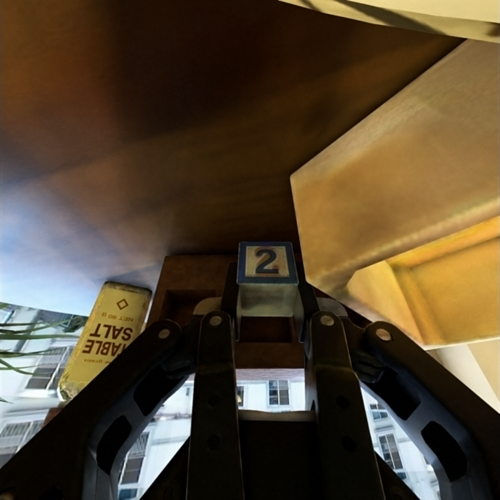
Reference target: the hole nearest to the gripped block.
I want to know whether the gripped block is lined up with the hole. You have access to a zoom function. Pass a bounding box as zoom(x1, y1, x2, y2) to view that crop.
zoom(190, 220, 320, 350)
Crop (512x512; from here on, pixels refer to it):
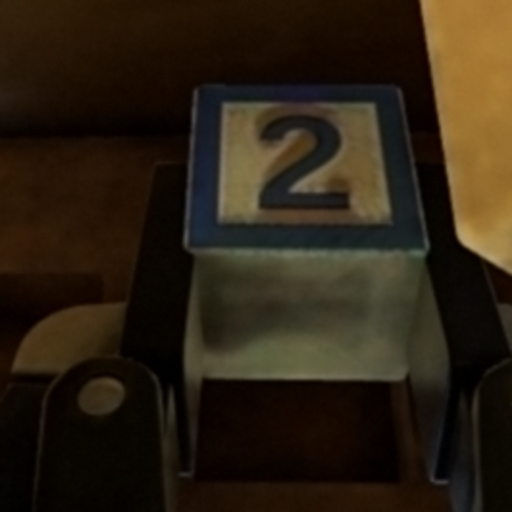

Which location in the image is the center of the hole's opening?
[296, 367]

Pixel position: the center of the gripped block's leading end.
[298, 293]

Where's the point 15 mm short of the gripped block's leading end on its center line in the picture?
[300, 231]

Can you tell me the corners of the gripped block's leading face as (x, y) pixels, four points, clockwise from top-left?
[205, 216], [384, 216], [407, 383], [197, 383]

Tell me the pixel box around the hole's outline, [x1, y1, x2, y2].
[184, 267, 418, 483]

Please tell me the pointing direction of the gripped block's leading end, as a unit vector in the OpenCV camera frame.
[0.02, 0.73, 0.69]

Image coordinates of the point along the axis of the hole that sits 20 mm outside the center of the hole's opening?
[300, 312]

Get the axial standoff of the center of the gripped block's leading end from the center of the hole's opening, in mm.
9.6

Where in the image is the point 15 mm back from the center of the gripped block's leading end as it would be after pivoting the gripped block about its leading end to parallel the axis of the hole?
[301, 245]

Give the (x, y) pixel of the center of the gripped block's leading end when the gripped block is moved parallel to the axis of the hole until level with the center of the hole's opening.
[296, 319]

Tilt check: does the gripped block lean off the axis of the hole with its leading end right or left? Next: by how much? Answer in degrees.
1° right

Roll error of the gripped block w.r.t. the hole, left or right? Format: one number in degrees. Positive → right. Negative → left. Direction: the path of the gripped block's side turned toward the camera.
-1

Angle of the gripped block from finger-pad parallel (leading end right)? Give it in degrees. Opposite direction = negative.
0

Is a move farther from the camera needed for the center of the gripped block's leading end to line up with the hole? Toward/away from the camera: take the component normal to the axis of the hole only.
no

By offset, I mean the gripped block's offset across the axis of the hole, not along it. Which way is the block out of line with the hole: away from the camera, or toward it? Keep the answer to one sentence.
It is out of line away from the camera.

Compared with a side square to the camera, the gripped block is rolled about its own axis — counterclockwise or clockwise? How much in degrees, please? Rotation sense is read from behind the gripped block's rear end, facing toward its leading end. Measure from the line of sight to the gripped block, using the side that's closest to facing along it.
4° counterclockwise

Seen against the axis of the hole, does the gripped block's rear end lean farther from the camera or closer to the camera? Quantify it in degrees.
9° farther

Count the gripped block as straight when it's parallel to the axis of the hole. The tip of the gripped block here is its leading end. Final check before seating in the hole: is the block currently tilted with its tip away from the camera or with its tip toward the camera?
It is tilted with its tip 9° toward the camera.

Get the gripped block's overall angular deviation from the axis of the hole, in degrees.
9
